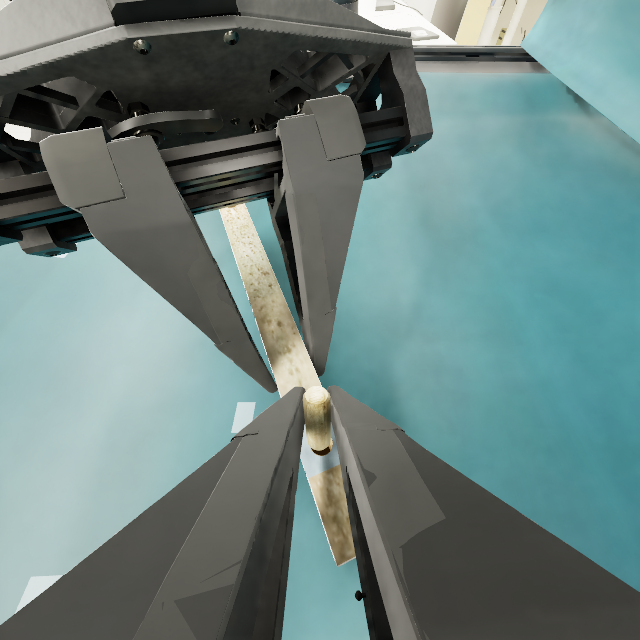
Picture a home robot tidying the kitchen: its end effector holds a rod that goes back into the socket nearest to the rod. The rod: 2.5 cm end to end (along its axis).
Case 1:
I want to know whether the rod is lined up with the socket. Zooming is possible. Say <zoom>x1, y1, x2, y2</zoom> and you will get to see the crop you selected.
<zoom>250, 360, 370, 480</zoom>
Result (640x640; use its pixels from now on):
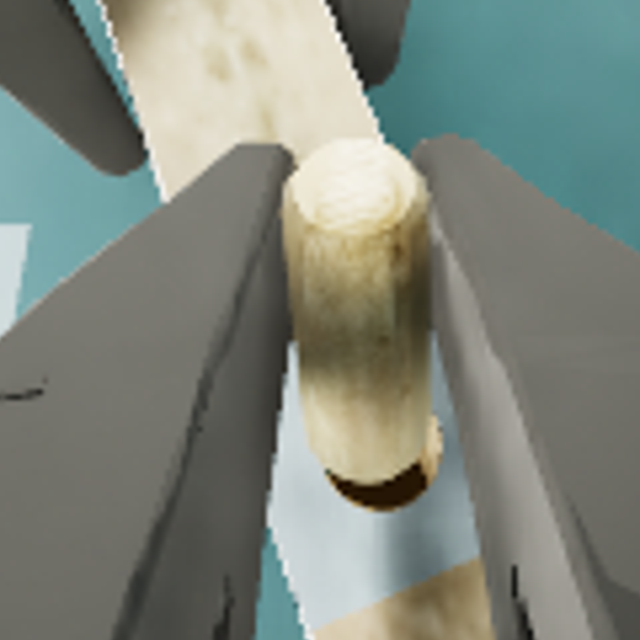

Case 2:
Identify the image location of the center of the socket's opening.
(380, 444)

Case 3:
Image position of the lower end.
(367, 433)

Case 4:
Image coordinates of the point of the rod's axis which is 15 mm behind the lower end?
(360, 294)

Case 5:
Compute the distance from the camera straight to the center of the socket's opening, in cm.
10.9 cm

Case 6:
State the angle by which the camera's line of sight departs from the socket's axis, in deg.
12

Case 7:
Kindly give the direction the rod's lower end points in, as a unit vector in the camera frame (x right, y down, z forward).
[0.03, 0.79, 0.61]

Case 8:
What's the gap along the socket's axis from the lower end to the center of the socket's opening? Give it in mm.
Unclear when looking along the axis: about 1 to 13 mm. A look from the side would settle it.

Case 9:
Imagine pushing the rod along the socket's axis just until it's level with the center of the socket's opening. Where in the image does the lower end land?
(368, 450)

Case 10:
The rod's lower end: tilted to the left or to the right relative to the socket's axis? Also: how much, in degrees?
1° right

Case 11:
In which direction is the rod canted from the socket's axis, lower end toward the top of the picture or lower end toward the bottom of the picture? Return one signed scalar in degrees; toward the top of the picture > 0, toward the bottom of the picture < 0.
-17

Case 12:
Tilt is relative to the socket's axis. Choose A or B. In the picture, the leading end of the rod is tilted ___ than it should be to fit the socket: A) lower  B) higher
A

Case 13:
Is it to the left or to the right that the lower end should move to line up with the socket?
right

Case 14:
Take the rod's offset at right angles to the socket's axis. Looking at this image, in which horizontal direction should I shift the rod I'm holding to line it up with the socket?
To the right.

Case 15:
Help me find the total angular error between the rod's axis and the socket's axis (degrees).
17
